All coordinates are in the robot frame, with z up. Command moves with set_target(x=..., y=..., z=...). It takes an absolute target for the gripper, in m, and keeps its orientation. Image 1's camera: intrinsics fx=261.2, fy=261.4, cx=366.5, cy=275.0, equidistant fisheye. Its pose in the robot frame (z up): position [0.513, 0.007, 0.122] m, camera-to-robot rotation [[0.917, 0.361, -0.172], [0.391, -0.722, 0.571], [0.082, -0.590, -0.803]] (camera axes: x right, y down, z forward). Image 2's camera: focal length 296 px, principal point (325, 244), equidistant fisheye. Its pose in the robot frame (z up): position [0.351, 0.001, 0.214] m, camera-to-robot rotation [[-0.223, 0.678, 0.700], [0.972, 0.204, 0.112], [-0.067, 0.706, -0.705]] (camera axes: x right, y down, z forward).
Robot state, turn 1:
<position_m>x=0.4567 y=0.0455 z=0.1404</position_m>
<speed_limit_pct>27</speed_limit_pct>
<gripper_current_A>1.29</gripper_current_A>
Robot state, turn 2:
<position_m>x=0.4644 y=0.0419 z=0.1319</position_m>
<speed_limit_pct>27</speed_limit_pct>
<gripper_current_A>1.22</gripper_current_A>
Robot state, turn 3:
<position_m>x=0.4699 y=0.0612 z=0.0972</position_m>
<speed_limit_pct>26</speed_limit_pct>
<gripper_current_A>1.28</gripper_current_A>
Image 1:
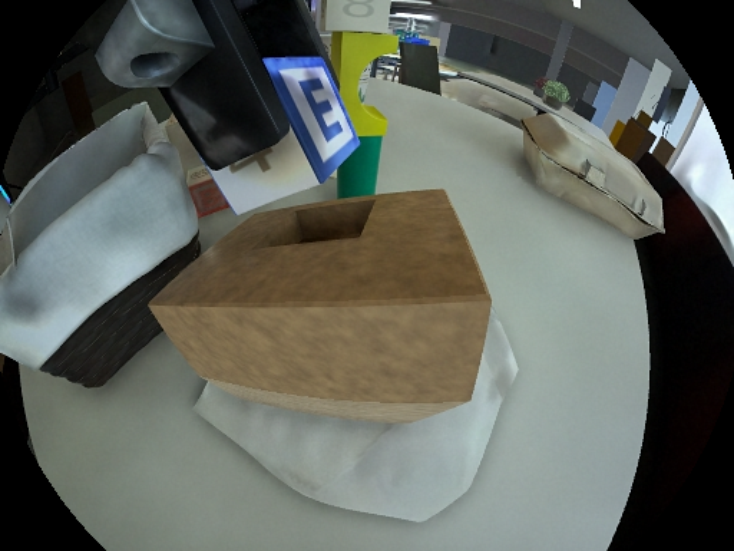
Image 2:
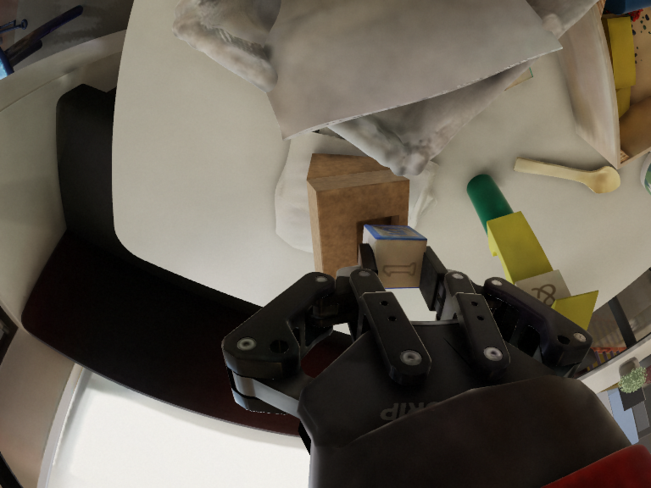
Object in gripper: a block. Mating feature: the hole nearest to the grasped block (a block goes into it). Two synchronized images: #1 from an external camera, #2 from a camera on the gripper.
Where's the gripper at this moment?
x=0.4699 y=0.0612 z=0.0972
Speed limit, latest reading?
26%
